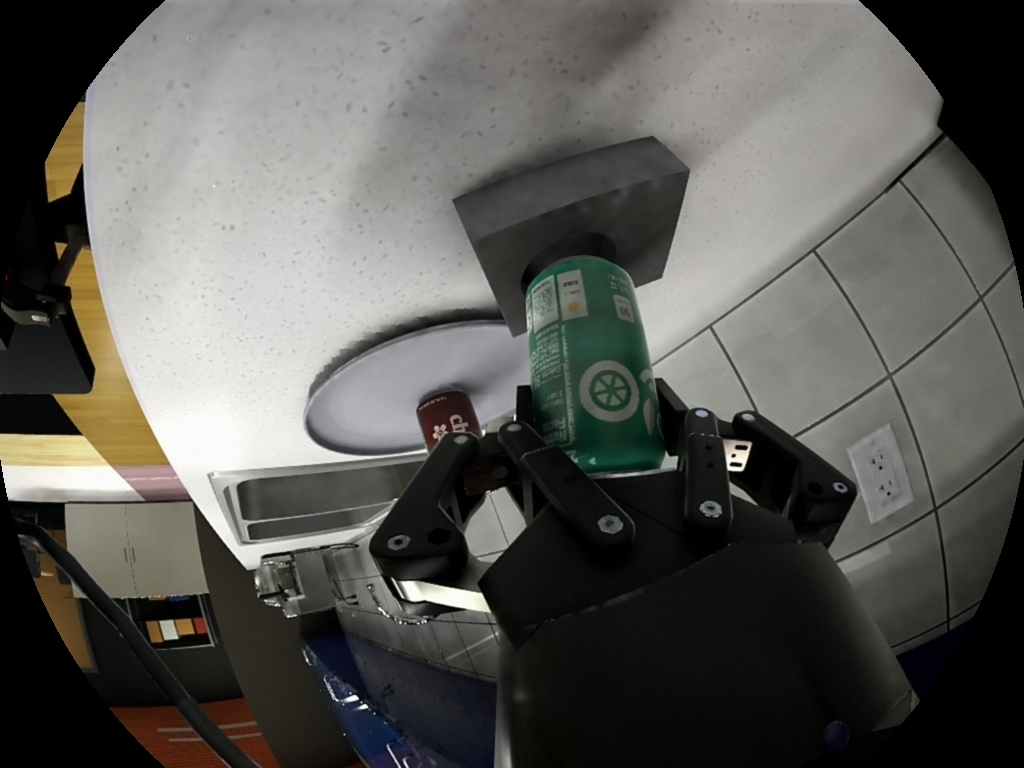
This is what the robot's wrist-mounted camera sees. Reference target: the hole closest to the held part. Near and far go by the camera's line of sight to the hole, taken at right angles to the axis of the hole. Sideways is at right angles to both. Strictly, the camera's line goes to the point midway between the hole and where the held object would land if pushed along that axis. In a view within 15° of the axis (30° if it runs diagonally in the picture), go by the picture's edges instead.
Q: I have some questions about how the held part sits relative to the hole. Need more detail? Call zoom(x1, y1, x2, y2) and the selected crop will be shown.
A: zoom(420, 100, 820, 500)
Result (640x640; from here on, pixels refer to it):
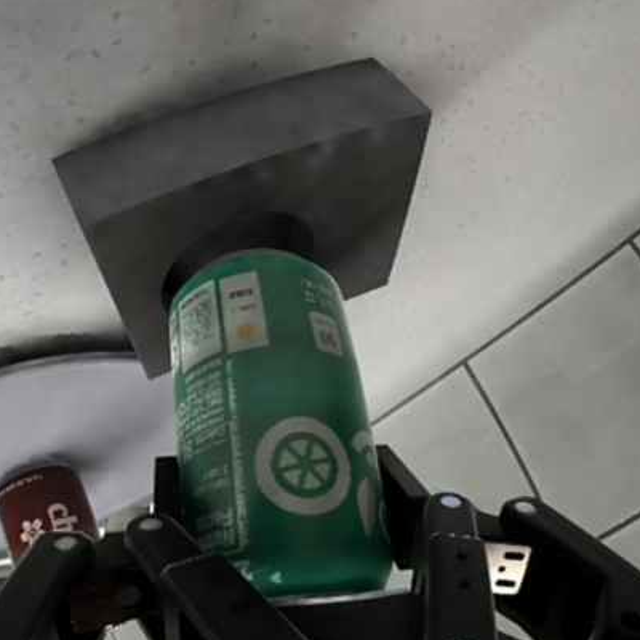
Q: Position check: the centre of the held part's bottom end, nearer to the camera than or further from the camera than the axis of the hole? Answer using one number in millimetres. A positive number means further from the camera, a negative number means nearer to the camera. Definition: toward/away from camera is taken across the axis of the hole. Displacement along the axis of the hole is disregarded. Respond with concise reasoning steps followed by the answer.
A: Leading end at [253, 293], hole at [239, 273]
Gap along the axis ≈ 9.5 mm
Pushed straight in, it lands at [241, 272]
Its miss has a component of 0.1 px nearer to the camera
Scale that way ≈ 1.59 px/mm
Offset = 0.1 / 1.59 = 0.1 mm
So: -0.1
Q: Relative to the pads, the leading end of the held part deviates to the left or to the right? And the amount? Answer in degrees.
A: right, 1°
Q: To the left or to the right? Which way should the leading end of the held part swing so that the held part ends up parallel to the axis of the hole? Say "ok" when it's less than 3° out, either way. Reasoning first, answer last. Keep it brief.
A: Leading end at [253, 293]
50 mm back along its center line: [272, 428]
If it were straight, that would be at [322, 419]
The difference has a component of 47.8 px to the left
At about 3.33 px/mm, that's 47.8 / 3.33 = 14.4 mm
Its tail end leans asin(14.4 / 50) = 17° that way, so its leading end points to the right
So: left
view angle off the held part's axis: 53°
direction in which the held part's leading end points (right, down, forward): [-0.03, -0.93, 0.37]
